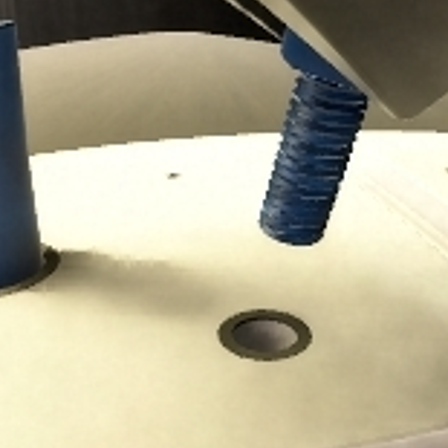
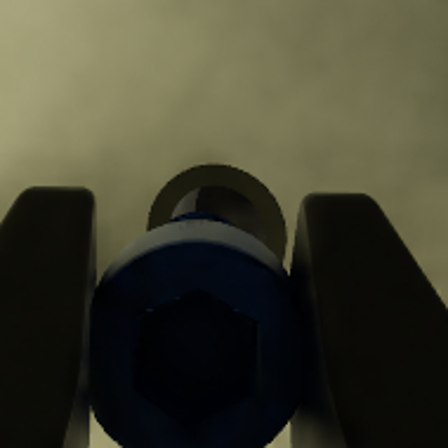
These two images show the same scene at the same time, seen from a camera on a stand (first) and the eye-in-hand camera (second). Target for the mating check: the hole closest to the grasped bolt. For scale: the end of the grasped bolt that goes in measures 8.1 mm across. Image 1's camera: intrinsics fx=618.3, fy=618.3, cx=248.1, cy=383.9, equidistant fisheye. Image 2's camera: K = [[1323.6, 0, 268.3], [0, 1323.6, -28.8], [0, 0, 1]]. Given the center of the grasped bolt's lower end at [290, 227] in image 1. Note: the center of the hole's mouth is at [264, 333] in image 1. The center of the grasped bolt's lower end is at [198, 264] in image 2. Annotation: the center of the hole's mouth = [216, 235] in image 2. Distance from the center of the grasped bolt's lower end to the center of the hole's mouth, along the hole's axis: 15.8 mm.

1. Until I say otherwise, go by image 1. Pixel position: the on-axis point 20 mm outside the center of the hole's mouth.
[270, 191]

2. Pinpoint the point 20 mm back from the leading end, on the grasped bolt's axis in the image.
[338, 72]

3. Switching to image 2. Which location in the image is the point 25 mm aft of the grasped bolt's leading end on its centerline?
[195, 342]

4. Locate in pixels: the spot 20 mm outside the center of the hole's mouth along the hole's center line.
[152, 297]

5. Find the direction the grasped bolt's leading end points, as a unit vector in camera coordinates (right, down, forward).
[-0.05, 0.04, 1.00]

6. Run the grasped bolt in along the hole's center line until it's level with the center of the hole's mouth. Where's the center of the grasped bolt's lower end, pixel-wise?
[242, 219]

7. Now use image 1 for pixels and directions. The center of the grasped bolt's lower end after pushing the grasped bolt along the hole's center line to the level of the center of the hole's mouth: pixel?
[284, 338]

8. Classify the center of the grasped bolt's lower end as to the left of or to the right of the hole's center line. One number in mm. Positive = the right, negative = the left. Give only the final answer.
+3

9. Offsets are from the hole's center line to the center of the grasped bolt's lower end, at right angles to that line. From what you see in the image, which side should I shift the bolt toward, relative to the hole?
The left

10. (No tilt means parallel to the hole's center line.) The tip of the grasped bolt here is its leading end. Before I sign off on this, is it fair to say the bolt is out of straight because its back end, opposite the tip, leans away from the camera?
No

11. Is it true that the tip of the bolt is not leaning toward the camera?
Yes

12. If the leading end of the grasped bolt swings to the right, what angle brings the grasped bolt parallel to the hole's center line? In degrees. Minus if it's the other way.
+12

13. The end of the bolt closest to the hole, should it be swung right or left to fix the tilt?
It should be swung right.

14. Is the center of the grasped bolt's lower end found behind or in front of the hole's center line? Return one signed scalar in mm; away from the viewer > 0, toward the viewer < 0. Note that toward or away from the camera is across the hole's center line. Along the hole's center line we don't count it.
-1

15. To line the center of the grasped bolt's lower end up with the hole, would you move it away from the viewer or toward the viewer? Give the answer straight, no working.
away

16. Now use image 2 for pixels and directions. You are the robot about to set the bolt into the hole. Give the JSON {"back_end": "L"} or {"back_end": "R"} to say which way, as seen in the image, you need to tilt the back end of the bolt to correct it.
{"back_end": "L"}
